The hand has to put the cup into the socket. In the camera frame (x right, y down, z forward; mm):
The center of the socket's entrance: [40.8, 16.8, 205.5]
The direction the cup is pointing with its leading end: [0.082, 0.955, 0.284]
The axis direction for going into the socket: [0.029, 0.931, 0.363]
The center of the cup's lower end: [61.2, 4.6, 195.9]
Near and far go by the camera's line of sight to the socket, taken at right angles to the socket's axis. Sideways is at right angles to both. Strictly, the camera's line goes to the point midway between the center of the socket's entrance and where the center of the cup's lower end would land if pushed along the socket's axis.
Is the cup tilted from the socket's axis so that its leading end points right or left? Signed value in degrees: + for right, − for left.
4.2
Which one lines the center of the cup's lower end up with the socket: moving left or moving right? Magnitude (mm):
21.2 mm left
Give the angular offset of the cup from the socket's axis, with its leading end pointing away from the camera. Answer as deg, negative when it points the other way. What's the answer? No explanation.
-3.8
